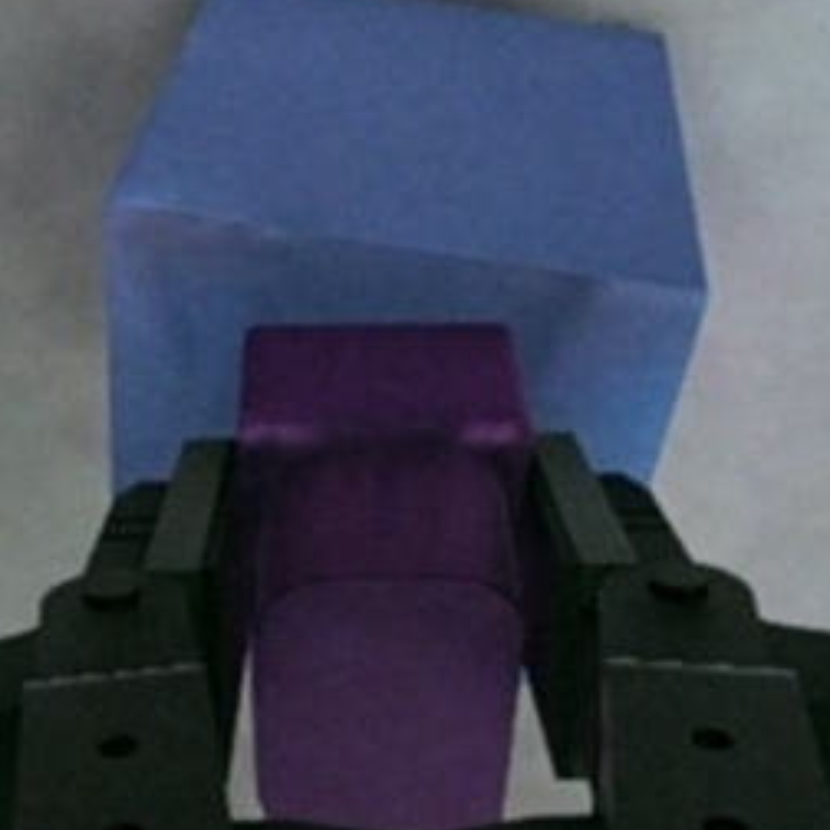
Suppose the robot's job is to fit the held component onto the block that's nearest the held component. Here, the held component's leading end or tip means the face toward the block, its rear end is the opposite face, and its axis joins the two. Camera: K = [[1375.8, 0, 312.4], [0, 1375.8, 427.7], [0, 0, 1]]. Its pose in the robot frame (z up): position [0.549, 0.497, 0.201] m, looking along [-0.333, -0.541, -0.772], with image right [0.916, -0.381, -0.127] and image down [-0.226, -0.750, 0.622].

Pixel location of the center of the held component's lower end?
(373, 534)
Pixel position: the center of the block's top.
(372, 479)
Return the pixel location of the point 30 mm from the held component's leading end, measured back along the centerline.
(383, 724)
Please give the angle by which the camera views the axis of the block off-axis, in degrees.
41 degrees
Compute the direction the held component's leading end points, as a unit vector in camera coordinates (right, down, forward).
[0.00, -0.61, 0.79]
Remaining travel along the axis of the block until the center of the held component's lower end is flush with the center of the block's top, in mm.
5.5 mm
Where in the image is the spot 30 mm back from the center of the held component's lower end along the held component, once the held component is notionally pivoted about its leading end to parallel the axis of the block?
(347, 725)
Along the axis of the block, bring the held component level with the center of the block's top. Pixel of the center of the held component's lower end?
(377, 504)
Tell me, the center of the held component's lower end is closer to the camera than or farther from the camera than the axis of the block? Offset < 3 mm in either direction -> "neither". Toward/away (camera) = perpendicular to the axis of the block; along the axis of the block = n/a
Farther
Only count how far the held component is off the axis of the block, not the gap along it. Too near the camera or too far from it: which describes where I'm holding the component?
Too far from it.
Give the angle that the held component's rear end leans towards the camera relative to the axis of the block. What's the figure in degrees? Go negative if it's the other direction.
+1
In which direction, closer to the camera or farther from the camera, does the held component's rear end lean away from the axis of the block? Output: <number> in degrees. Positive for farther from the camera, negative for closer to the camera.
-1
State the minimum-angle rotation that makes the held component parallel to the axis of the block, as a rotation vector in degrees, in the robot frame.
[-2, -7, 0]
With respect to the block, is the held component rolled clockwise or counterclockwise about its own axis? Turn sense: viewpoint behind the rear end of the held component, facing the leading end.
Counterclockwise
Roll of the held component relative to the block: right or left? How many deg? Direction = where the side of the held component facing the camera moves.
Left, 5 degrees
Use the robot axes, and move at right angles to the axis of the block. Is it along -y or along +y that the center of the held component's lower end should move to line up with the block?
+y
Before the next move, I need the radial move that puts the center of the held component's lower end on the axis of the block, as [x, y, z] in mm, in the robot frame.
[1.0, 4.2, 0.0]
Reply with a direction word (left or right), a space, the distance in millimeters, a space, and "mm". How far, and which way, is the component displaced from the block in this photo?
right 1.0 mm
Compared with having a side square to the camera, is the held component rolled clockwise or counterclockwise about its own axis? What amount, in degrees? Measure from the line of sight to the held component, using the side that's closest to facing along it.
Clockwise, 3 degrees
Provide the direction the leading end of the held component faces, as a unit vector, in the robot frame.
[-0.12, 0.03, -0.99]
